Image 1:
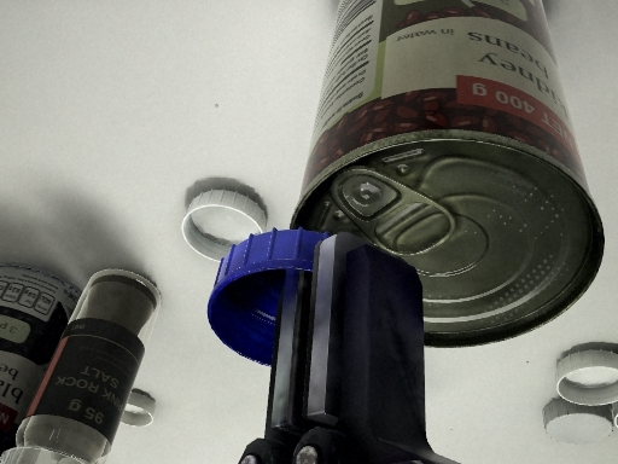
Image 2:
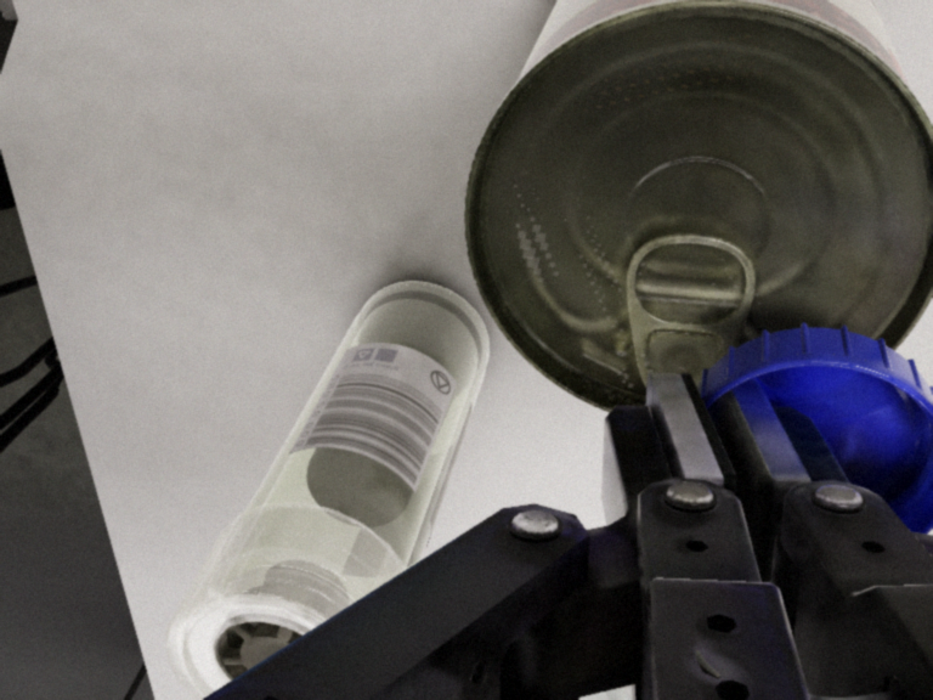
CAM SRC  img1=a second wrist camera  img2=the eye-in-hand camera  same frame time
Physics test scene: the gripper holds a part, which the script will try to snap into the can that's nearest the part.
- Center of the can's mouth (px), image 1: (439, 260)
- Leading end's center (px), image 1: (300, 283)
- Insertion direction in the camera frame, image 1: [0.13, -0.71, 0.69]
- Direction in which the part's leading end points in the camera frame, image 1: [0.09, -0.73, 0.68]
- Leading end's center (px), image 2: (808, 429)
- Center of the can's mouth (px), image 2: (695, 241)
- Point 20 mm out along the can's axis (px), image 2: (691, 305)
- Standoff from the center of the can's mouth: 12.4 mm
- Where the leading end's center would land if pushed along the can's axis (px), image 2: (804, 384)
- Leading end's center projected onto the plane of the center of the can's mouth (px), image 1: (307, 244)
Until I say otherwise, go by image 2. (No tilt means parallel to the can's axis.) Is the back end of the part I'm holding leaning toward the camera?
Yes.
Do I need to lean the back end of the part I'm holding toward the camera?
No.
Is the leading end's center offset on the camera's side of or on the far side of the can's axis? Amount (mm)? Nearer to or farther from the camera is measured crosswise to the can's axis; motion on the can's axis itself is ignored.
27.9 mm to the far side
